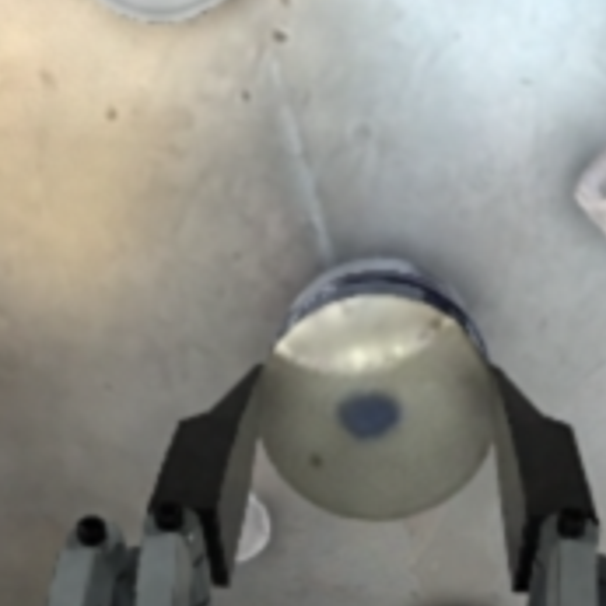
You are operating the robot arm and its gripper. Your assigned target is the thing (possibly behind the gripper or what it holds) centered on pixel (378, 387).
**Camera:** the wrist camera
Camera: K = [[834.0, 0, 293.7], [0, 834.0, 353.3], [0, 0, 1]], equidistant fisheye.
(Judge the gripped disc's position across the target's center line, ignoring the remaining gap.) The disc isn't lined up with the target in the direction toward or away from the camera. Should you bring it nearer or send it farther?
Farther
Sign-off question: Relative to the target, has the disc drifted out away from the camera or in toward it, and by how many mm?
In toward the camera, 6 mm
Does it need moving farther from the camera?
Yes.
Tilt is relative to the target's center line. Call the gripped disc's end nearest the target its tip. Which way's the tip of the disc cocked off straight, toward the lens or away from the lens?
Away
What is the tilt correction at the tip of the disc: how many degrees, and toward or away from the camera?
4° toward the camera
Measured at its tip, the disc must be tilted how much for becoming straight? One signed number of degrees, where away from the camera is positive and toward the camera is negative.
-4°
